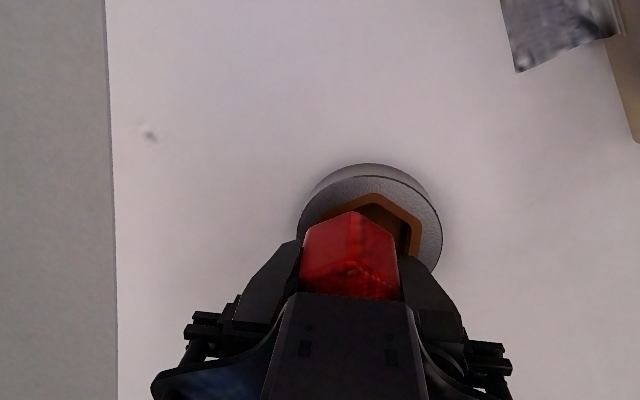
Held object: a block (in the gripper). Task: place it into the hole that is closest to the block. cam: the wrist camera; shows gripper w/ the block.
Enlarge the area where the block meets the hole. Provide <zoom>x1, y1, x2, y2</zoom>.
<zoom>250, 140, 460, 350</zoom>
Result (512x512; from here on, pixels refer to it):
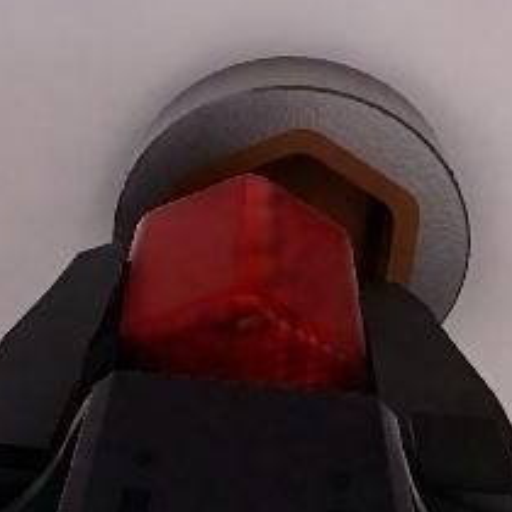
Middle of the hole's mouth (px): (287, 252)
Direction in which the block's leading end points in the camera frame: [0.10, -0.40, 0.91]
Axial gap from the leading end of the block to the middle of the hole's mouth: 14 mm
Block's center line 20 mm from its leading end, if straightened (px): (235, 335)
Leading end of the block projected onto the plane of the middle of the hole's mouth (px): (242, 237)
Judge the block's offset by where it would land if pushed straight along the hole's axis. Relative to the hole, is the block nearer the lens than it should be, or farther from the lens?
Nearer
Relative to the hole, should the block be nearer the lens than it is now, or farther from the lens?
Farther
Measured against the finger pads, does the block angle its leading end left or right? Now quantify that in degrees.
0°
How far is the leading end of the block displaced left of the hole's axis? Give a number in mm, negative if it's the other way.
9
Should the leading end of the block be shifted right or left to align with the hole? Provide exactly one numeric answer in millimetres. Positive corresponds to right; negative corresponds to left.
9
